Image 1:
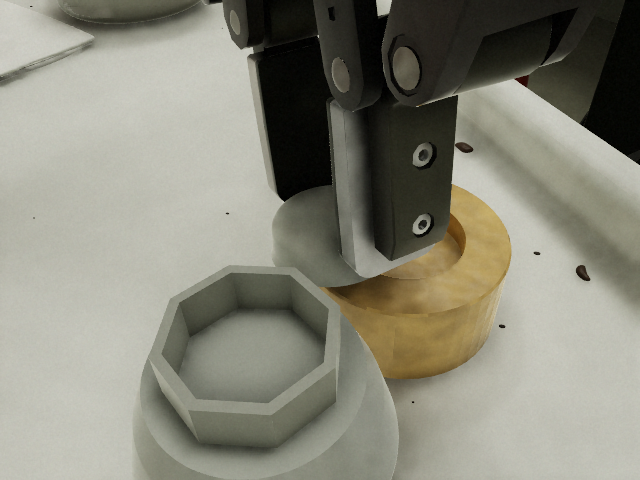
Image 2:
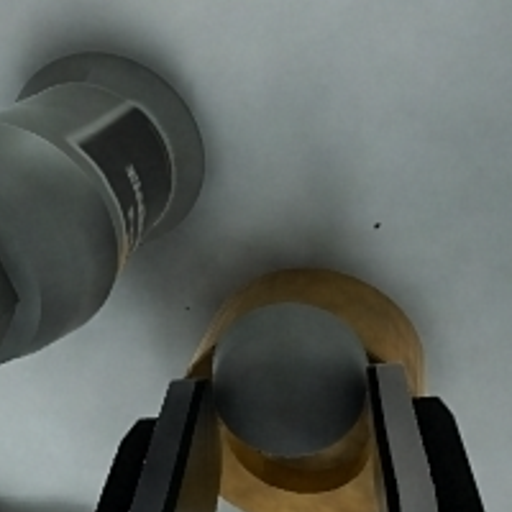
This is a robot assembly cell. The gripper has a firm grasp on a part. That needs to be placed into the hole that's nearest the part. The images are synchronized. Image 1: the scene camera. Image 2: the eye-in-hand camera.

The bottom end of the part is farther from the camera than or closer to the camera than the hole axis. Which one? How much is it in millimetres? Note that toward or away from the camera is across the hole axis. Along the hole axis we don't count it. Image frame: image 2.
19.6 mm closer
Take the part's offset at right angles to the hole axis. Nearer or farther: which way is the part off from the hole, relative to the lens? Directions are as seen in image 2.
Nearer
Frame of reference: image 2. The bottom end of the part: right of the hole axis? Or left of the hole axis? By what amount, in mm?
4.6 mm left
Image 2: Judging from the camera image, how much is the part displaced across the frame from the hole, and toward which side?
4.6 mm toward the left
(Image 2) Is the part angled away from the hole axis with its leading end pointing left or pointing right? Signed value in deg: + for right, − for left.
-8
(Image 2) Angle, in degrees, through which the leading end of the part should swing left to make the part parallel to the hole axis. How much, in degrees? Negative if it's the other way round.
-8
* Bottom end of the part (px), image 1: [333, 246]
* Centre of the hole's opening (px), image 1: [404, 234]
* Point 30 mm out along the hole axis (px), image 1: [413, 133]
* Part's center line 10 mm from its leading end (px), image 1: [330, 211]
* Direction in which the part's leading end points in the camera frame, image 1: [0.08, 0.81, 0.58]
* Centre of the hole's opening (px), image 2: [297, 436]
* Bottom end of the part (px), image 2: [290, 369]
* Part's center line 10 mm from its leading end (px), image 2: [288, 404]
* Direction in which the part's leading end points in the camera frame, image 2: [0.03, -0.39, 0.92]
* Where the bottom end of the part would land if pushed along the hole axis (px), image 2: [294, 355]
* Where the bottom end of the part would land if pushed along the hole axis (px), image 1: [333, 260]
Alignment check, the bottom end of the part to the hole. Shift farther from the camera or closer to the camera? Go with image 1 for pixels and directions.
Farther
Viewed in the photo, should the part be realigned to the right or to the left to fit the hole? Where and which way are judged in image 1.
Right
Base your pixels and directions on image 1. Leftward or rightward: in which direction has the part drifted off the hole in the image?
Leftward
